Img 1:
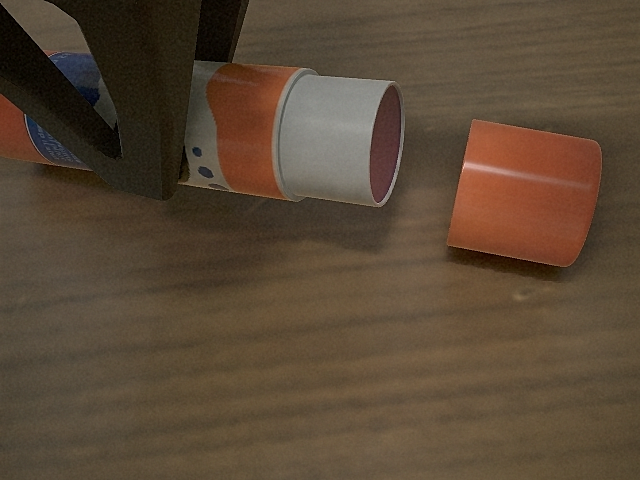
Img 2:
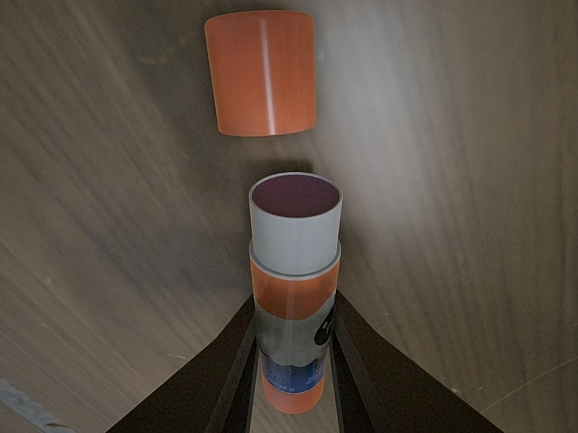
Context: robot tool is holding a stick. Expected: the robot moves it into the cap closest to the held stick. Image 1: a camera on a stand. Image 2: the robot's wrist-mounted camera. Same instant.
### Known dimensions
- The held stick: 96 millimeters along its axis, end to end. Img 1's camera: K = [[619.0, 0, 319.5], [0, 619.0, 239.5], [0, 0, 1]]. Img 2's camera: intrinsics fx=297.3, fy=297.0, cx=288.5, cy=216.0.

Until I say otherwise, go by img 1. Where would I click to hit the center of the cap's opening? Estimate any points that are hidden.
(459, 182)
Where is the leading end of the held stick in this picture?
(388, 145)
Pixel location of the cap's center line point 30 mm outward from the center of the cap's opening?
(325, 158)
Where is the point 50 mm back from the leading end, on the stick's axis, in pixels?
(171, 121)
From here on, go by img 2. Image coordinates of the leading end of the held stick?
(295, 192)
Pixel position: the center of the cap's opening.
(267, 126)
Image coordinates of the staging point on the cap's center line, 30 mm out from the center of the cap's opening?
(275, 220)
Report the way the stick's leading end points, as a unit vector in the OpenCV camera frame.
[0.00, -0.82, -0.57]
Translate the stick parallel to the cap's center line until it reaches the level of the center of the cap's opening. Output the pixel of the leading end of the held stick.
(292, 135)
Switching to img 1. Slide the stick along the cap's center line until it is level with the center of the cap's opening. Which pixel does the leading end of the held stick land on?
(463, 158)
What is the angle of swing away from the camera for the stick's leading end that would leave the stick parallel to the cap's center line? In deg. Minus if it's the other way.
+8
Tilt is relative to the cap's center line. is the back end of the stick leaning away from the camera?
yes
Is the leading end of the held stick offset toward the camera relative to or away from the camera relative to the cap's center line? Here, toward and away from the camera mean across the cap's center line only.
Toward
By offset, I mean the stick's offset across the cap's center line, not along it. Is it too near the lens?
Yes
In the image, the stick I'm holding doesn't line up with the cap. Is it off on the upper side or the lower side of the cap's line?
upper
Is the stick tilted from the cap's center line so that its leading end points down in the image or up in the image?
Up
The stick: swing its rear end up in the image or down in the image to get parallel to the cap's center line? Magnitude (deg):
Up, 3 degrees
